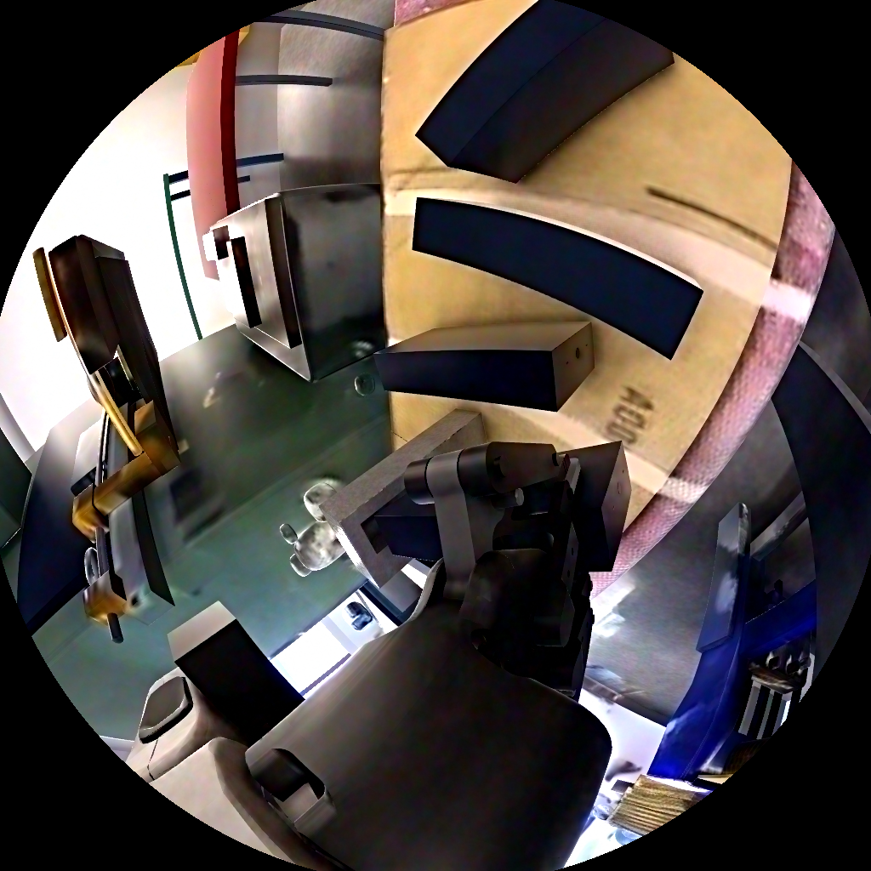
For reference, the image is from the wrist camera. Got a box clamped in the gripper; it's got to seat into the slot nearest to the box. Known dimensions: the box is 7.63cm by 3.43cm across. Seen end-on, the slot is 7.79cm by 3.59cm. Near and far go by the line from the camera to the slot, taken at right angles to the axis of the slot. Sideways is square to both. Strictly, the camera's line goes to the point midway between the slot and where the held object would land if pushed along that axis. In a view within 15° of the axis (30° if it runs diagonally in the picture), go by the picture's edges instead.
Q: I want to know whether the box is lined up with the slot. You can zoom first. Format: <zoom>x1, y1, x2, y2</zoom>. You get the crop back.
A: <zoom>260, 380, 650, 770</zoom>
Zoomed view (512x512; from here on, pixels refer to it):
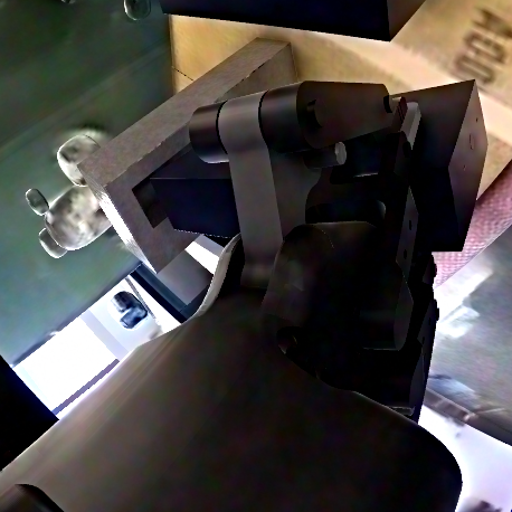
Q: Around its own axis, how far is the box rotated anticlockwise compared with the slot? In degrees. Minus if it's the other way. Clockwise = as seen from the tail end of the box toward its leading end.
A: -10
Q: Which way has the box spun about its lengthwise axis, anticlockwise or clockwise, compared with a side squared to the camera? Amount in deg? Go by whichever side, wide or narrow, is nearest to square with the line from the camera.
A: 29° anticlockwise
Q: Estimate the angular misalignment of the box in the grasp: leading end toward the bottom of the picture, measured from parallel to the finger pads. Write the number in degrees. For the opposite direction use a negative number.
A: 0
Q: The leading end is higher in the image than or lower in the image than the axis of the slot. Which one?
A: higher
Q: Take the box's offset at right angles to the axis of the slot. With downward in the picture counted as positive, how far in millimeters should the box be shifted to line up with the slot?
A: +5.2 mm
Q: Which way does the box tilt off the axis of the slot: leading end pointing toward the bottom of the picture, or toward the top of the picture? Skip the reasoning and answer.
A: down
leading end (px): (205, 171)
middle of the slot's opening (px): (188, 172)
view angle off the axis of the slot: 46°
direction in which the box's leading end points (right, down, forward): [-0.71, 0.19, 0.68]
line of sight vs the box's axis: 42°
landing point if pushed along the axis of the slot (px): (190, 163)
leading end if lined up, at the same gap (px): (204, 180)
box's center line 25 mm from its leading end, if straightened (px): (235, 185)
